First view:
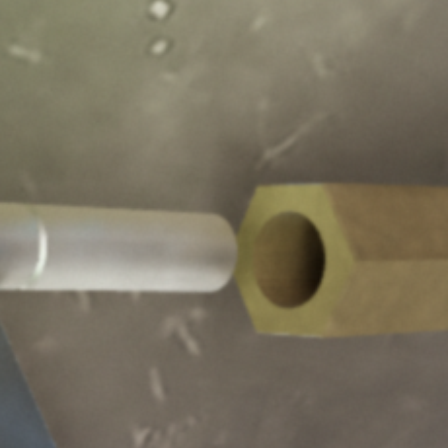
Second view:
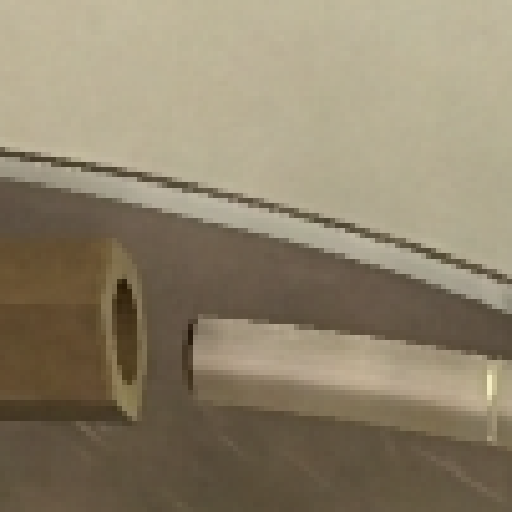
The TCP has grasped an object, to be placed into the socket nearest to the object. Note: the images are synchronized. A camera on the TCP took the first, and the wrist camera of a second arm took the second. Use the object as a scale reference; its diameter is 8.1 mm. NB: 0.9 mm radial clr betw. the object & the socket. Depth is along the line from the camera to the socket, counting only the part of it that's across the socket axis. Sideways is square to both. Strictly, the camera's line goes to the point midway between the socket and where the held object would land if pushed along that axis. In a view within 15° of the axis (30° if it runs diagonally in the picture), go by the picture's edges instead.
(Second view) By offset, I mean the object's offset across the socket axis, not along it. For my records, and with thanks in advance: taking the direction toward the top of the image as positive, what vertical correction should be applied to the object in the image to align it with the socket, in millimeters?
+2 mm

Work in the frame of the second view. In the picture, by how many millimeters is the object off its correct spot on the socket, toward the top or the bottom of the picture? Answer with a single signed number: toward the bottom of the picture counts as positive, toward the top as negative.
+2 mm

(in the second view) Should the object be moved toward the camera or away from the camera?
toward the camera

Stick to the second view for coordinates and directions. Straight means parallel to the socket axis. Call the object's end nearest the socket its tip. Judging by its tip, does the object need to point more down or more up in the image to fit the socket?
down

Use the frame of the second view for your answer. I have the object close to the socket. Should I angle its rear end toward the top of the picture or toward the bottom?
Top

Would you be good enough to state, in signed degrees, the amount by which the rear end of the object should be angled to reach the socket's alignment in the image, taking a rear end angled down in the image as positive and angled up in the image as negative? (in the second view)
-2°
